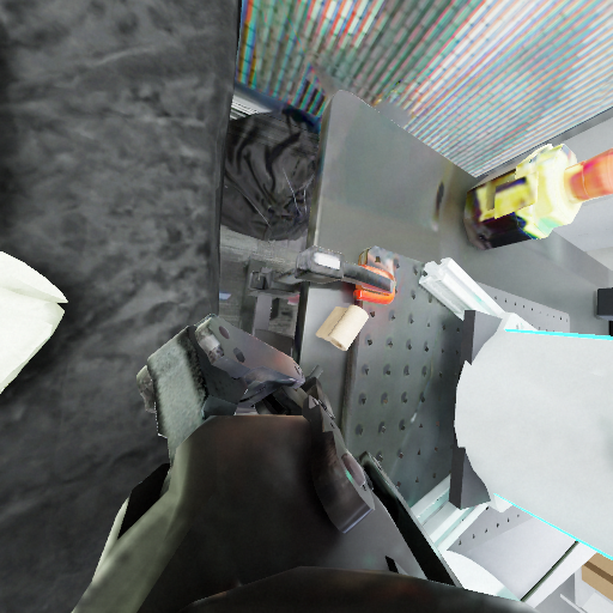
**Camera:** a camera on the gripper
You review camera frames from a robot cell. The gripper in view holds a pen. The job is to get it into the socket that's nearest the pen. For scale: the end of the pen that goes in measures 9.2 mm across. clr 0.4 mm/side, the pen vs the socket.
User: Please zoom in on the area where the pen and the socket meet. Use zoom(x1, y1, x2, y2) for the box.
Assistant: zoom(240, 290, 360, 410)
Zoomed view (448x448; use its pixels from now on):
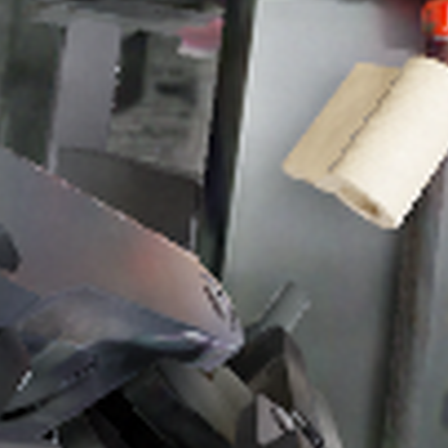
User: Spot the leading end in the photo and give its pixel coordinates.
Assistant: (298, 291)
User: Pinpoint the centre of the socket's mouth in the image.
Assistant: (359, 201)
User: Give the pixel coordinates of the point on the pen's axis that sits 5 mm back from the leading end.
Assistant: (284, 311)
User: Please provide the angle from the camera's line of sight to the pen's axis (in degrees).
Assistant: 73°
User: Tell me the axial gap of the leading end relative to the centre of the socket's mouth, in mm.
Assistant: 22.1 mm
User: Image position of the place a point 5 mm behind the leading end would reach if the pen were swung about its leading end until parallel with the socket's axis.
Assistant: (283, 312)
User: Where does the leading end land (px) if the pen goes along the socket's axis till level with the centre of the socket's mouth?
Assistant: (360, 202)
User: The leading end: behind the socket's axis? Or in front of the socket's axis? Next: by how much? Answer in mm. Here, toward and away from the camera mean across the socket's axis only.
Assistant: Can't tell exactly from this view: probably between 5.0 mm in front and 10.0 mm behind. I'd look again from closer, or from another side.
